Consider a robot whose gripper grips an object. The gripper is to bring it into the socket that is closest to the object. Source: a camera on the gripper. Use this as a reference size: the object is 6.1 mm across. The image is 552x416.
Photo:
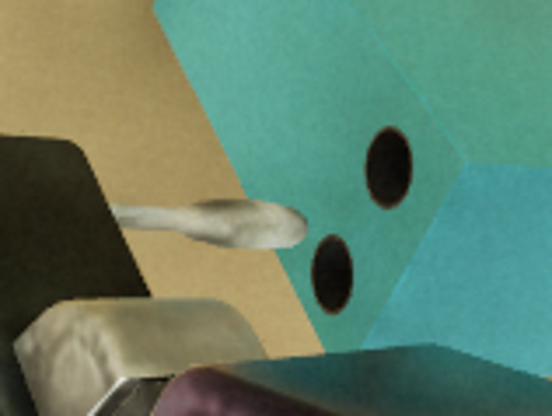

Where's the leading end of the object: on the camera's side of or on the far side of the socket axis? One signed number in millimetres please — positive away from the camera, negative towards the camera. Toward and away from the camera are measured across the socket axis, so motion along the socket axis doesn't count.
-2

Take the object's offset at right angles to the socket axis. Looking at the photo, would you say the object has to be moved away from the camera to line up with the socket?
Yes

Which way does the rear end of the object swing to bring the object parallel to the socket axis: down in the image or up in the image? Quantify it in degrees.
down, 0.8°

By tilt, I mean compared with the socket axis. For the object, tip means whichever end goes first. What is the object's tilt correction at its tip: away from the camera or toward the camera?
The tip needs 15.1° toward the camera.

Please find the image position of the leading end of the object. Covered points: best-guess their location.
[302, 227]

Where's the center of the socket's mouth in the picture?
[331, 274]

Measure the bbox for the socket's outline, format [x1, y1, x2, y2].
[312, 238, 351, 311]

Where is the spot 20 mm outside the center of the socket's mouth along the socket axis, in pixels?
[201, 273]

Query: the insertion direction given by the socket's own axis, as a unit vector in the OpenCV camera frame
[0.87, 0.11, 0.48]

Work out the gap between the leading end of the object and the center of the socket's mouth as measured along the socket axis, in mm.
6 mm

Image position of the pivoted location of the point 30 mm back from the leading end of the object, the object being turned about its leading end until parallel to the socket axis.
[92, 220]

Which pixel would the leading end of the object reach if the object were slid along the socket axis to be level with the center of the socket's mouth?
[341, 228]

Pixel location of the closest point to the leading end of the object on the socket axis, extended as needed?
[293, 274]
